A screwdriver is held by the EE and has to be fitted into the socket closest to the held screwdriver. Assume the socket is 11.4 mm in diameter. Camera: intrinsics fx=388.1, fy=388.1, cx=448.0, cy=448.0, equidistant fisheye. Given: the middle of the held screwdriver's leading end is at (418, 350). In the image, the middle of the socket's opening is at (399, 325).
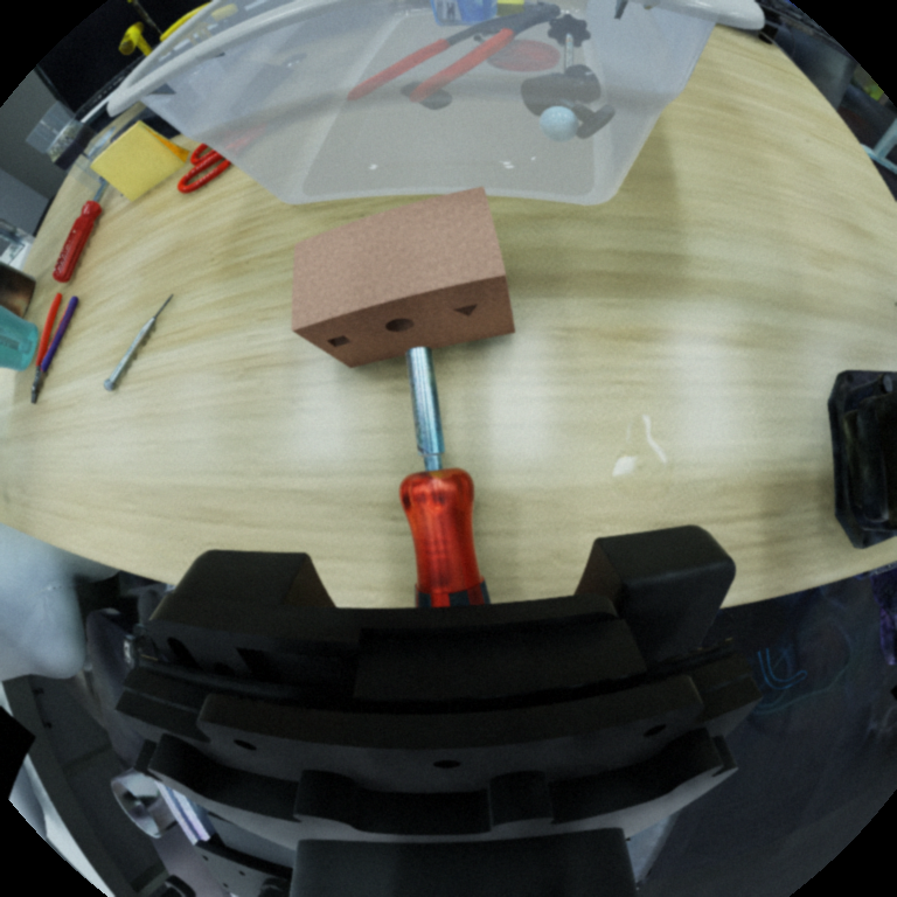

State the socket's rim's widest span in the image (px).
29

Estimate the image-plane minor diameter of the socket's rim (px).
13

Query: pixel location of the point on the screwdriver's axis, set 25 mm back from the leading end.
(426, 413)

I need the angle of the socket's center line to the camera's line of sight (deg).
63

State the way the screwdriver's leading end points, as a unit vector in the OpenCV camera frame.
[-0.13, -0.99, 0.03]

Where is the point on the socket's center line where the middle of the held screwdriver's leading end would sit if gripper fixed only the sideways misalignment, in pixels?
(402, 352)

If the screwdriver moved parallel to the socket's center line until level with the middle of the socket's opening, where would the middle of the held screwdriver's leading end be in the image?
(415, 323)

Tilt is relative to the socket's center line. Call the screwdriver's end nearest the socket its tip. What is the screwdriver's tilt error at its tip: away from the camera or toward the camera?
The tip is off by 6° toward the camera.

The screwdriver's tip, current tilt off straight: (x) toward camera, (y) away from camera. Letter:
x
